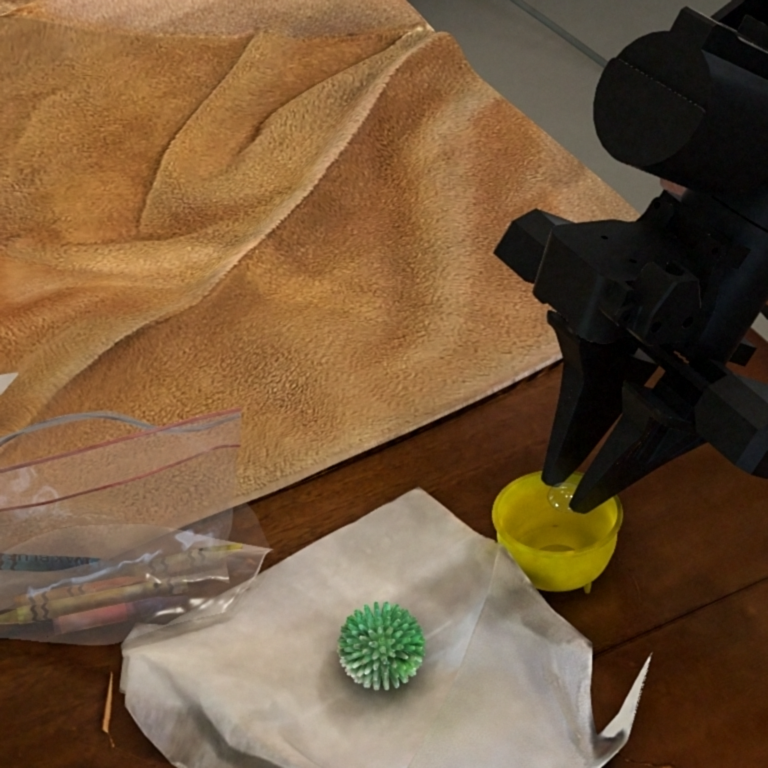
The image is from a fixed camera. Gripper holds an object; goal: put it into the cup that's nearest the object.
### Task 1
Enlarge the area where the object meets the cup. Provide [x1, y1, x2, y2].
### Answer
[390, 370, 660, 640]
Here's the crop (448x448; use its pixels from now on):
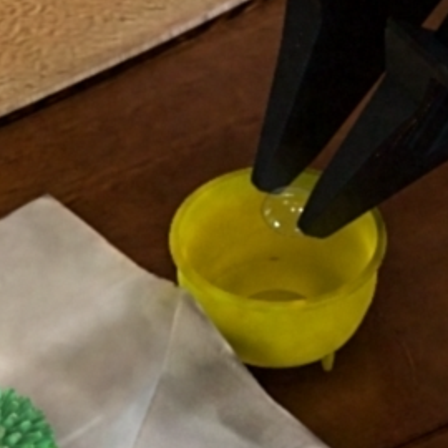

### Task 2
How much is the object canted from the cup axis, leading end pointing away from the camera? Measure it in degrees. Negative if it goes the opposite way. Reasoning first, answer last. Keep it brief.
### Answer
If it were straight, the object would be seen about 48° from end-on
It's seen about 55° from end-on
Its tail end leans 55 - 48 = 7° farther from the camera, so its leading end points closer to the camera
=> -7

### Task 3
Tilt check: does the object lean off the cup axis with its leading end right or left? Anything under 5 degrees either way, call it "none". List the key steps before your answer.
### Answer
Leading end at [292, 220]
10 mm back along its center line: [296, 191]
If it were straight, that would be at [292, 193]
The difference has a component of 4.6 px right
At about 3.64 px/mm, that's 4.6 / 3.64 = 1.3 mm
Its tail end leans asin(1.3 / 10) = 7° that way, so its leading end points left
=> Left

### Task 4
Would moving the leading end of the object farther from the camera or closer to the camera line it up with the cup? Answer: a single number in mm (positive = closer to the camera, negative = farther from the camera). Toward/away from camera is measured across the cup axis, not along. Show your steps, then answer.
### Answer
Leading end at [292, 220], cup at [277, 234]
Gap along the axis ≈ 3.7 mm
Pushed straight in, it lands at [292, 230]
Its miss has a component of 3.2 px farther from the camera
Scale that way ≈ 2.44 px/mm
Offset = 3.2 / 2.44 = 1.3 mm
=> +1.3

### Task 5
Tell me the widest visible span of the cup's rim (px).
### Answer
198 px

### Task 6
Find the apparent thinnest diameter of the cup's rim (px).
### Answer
130 px

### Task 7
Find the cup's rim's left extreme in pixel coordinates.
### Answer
[178, 234]

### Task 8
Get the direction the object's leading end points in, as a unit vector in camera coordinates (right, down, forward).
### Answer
[-0.08, 0.84, 0.54]

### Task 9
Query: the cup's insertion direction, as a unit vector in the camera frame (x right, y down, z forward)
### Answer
[0.05, 0.77, 0.63]
